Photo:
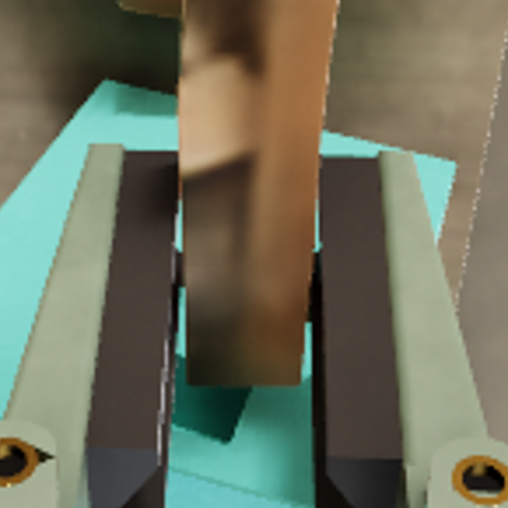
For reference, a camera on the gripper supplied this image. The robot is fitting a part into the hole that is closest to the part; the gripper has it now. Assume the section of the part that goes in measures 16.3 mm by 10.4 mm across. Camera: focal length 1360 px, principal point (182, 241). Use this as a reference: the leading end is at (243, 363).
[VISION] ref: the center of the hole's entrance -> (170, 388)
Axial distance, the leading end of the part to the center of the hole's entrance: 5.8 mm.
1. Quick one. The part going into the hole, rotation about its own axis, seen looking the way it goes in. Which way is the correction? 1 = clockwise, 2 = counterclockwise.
1
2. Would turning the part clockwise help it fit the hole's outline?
Yes.
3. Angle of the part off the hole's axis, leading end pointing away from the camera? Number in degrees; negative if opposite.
8
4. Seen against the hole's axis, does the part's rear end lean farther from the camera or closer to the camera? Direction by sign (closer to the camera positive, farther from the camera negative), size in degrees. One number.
8
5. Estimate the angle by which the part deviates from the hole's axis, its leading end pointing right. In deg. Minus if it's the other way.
5
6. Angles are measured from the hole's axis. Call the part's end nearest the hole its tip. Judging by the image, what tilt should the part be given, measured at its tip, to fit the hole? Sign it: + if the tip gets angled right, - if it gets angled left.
-5°
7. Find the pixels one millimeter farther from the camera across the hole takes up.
4.6
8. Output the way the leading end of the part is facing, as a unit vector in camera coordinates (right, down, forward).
[0.00, 0.75, 0.67]
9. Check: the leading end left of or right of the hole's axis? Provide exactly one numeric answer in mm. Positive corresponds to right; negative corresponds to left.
9.7
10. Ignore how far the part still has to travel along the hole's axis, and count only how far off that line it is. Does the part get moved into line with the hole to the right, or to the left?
left
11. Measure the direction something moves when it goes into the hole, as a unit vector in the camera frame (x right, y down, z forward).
[-0.10, 0.82, 0.56]
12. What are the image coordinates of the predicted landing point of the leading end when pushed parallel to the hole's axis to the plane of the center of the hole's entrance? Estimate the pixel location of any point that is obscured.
(238, 394)
